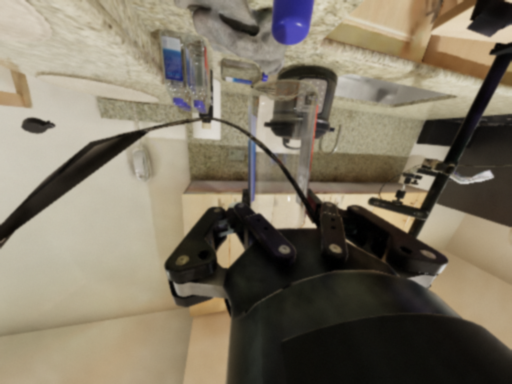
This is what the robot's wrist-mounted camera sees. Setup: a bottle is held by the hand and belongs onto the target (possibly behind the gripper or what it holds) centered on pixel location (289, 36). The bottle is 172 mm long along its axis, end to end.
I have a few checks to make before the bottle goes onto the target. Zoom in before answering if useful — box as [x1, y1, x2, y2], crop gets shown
[170, 0, 400, 230]
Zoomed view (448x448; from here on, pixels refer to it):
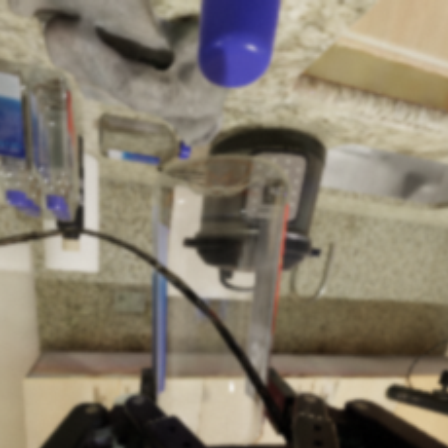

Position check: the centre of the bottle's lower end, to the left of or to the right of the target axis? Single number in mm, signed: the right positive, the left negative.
-0.9

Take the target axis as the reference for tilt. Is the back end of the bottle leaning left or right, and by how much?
Right, 4°

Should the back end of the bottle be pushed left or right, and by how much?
Left, 4°

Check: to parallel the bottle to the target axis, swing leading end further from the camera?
No

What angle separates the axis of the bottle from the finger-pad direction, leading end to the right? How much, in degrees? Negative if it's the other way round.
0

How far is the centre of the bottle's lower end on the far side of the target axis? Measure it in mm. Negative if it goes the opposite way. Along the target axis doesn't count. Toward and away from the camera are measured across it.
4.2

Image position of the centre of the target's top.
[232, 71]

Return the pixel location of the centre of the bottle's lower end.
[218, 175]

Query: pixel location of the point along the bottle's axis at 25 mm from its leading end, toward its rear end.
[215, 232]

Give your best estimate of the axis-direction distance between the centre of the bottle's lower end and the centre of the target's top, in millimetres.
36.2

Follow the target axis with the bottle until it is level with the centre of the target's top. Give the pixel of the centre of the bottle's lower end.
[229, 77]

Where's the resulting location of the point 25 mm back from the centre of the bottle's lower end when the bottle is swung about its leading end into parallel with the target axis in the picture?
[211, 232]

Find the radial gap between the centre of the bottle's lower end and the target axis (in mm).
4.3

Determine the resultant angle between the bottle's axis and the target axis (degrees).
5
